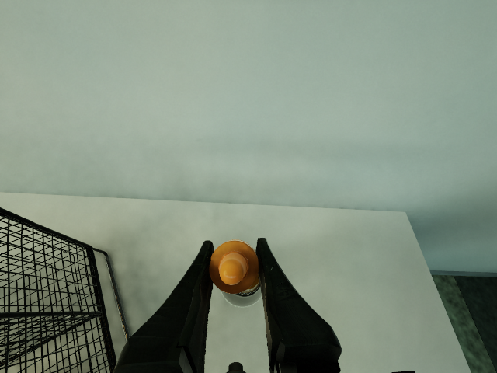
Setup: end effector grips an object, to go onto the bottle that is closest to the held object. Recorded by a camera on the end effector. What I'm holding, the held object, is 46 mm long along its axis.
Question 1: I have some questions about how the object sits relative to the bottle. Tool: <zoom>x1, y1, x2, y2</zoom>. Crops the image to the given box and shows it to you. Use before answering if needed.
<zoom>190, 210, 290, 310</zoom>
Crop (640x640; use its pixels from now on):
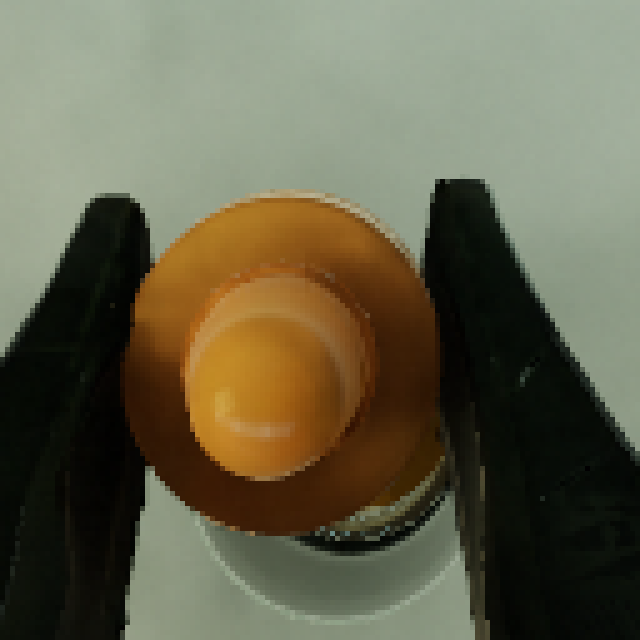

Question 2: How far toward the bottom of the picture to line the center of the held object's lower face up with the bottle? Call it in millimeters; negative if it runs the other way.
+2

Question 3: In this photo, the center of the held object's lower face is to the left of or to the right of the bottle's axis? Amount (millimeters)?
10 mm left

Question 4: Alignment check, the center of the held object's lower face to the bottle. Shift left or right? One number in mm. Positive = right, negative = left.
+10

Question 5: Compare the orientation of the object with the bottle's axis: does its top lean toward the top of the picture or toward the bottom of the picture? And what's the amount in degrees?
14° down

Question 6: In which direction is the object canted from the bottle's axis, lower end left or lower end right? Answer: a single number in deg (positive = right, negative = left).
+2

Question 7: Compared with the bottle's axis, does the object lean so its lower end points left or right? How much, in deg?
2° right
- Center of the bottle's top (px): [360, 402]
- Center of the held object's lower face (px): [289, 341]
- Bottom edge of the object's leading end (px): [286, 503]
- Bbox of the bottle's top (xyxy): [266, 304, 453, 507]
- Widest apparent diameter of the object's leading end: 315 px
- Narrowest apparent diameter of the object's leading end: 296 px
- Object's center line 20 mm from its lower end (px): [282, 364]
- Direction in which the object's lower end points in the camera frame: [-0.03, 0.27, 0.96]
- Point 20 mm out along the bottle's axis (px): [370, 383]

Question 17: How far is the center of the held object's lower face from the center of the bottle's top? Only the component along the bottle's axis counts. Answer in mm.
Unclear from nearly end-on: probably 29 to 49 mm. A look from the side would help.
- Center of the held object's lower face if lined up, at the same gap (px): [383, 359]
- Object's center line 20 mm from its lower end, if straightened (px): [292, 308]
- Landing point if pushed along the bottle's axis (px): [286, 388]
